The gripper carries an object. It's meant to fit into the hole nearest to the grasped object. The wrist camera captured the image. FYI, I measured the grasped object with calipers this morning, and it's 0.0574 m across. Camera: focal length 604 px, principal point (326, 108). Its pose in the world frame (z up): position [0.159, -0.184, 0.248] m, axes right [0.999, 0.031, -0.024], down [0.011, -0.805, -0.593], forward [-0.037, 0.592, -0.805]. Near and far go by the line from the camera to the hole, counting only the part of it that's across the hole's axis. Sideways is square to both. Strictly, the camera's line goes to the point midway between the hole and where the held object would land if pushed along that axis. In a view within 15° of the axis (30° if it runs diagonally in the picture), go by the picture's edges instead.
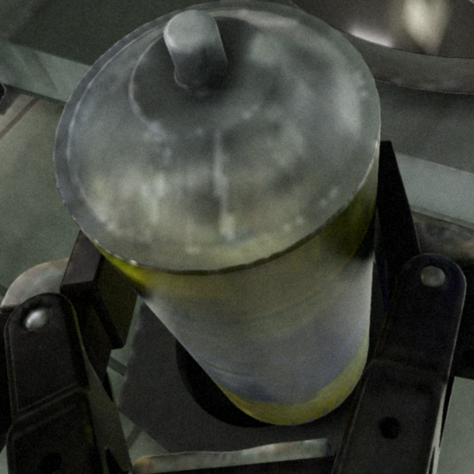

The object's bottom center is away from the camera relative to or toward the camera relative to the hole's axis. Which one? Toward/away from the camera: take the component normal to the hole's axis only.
Toward

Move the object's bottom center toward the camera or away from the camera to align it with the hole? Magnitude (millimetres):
6.5 mm away

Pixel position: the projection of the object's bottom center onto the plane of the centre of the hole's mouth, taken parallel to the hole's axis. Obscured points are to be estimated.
(291, 341)

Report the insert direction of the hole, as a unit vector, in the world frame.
[0.00, 0.00, -1.00]

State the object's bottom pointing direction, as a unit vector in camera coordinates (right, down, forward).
[0.04, 0.59, 0.81]

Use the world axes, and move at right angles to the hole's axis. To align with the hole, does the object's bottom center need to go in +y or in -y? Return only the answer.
+y

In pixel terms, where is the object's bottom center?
(290, 338)

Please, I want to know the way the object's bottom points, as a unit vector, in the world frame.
[0.02, 0.01, -1.00]

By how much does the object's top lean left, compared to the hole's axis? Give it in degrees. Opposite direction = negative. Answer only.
+1

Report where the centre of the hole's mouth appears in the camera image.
(259, 334)

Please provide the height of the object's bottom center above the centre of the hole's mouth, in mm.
3.3

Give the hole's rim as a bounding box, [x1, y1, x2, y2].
[175, 255, 342, 427]
